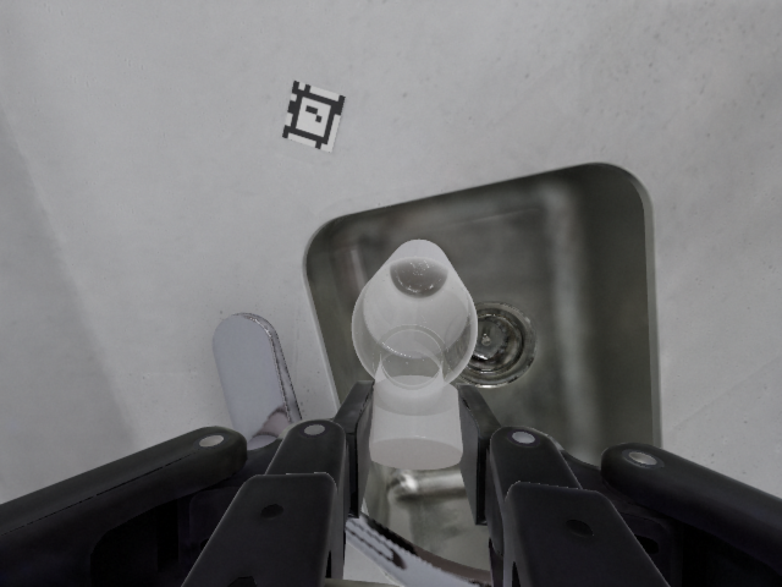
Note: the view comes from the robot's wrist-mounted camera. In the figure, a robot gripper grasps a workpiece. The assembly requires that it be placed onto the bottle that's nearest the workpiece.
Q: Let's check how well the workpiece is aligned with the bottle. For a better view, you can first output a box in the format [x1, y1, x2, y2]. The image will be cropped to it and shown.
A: [290, 280, 490, 480]
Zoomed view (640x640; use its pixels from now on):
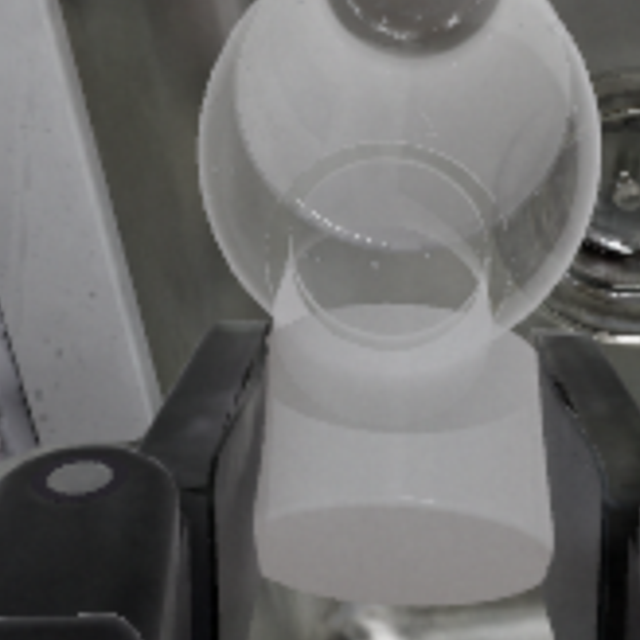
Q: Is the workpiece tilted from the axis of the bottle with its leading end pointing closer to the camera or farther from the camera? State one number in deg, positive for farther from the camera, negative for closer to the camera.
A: -34.2
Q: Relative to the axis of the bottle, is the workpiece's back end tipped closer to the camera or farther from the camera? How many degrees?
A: Farther, 34.2°
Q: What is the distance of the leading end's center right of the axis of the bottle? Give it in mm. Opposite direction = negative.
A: +2.0
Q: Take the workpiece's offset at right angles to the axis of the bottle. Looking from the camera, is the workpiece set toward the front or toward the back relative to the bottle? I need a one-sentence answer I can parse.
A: It is set toward the front.
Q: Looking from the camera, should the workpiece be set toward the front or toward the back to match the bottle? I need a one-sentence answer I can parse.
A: It should be set toward the back.
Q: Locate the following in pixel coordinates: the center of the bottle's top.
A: (386, 263)
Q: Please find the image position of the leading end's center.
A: (397, 375)
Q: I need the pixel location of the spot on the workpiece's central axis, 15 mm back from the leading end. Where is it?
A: (395, 529)
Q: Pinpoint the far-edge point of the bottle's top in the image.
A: (380, 375)
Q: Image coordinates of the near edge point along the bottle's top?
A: (394, 144)
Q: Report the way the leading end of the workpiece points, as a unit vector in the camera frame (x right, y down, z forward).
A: [0.06, -0.73, 0.68]
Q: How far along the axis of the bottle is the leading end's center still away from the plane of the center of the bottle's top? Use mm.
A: 32.6 mm
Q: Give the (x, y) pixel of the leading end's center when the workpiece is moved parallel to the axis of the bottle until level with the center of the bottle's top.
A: (403, 243)
